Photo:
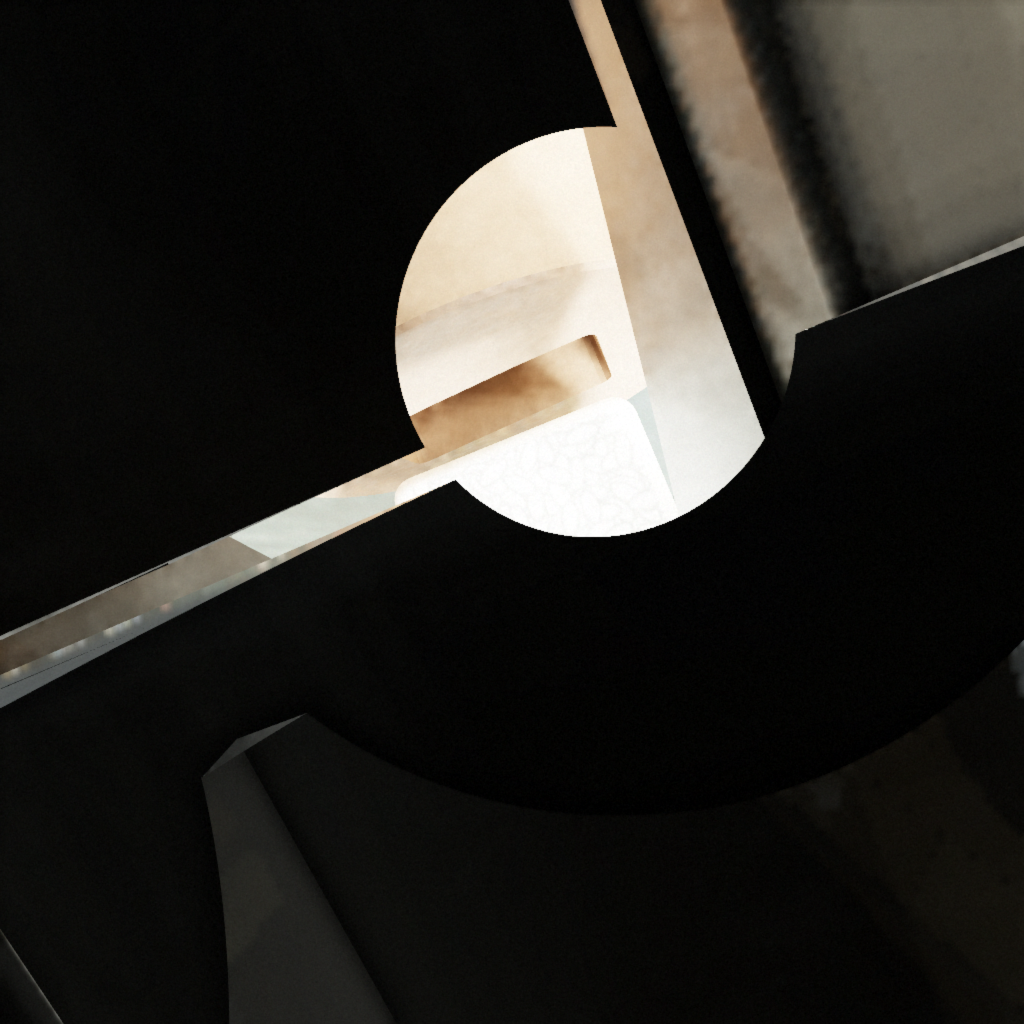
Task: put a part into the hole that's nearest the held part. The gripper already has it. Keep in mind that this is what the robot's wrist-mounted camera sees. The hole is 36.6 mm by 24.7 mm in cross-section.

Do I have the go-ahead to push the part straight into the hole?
Not yet. Twist the part 6 degrees counterclockwise, as seen from its back end. Then guide it straight in.
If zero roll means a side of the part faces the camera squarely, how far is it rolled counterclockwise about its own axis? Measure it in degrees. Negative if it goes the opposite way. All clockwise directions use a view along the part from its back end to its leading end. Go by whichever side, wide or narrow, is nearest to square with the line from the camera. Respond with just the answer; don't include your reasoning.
3
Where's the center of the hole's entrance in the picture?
(494,407)
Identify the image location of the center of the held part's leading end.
(514,452)
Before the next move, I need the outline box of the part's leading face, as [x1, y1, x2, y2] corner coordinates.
[387, 386, 621, 504]
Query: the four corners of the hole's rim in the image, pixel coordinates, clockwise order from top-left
(356,440), (594,329), (612,378), (420,464)
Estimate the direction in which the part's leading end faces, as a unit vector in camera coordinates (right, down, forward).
[-0.35, -0.92, 0.16]
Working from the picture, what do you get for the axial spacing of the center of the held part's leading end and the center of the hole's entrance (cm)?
0.80 cm
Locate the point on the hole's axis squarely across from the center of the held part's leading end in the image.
(512,453)
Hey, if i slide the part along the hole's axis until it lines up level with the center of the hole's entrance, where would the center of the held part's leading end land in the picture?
(496,405)
